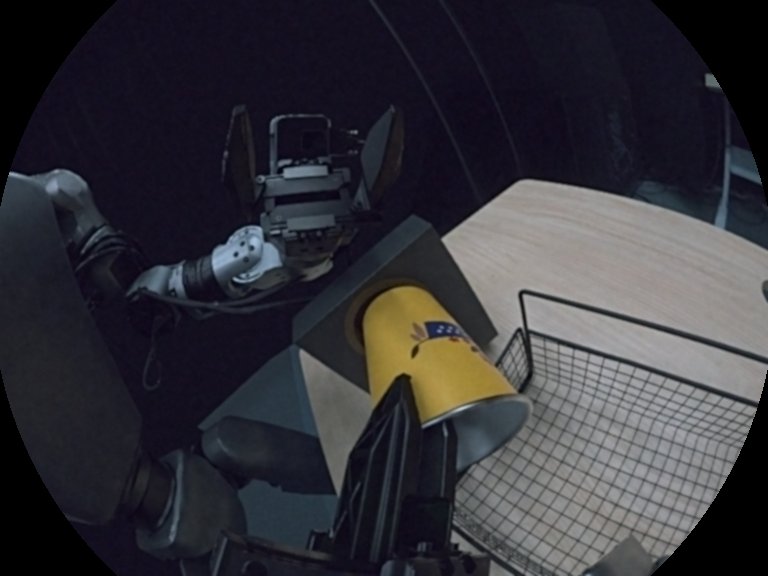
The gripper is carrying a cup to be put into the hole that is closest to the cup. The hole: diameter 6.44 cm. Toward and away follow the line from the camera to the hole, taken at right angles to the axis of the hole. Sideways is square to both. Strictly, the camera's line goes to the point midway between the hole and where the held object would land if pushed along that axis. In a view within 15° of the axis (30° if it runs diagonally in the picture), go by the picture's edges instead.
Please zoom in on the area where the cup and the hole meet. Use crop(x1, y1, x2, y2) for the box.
crop(250, 200, 550, 500)
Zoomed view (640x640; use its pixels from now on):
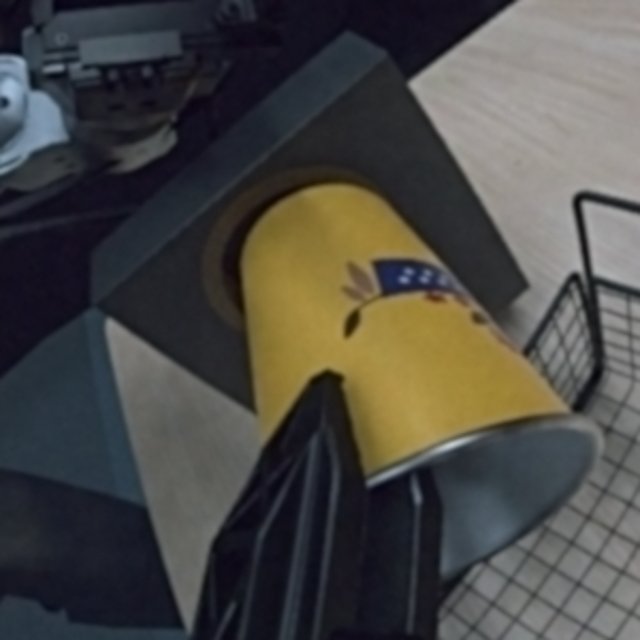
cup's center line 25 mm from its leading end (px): (341, 296)
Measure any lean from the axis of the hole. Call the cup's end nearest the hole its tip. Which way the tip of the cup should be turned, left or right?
It should be turned to the left.
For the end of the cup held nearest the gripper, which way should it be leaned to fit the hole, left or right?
right
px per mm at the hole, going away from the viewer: 2.1
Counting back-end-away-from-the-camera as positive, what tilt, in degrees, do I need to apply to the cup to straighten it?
-2 degrees
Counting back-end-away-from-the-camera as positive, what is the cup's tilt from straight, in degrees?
2 degrees
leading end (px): (321, 252)
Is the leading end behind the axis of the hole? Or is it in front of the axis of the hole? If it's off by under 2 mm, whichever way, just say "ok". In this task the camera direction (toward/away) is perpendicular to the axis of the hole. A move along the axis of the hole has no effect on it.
in front
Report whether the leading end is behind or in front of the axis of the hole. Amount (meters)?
in front, 0.0055 m
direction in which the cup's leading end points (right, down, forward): [-0.22, -0.51, 0.83]
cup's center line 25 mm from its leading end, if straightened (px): (346, 292)
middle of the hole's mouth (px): (304, 260)
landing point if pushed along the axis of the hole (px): (314, 241)
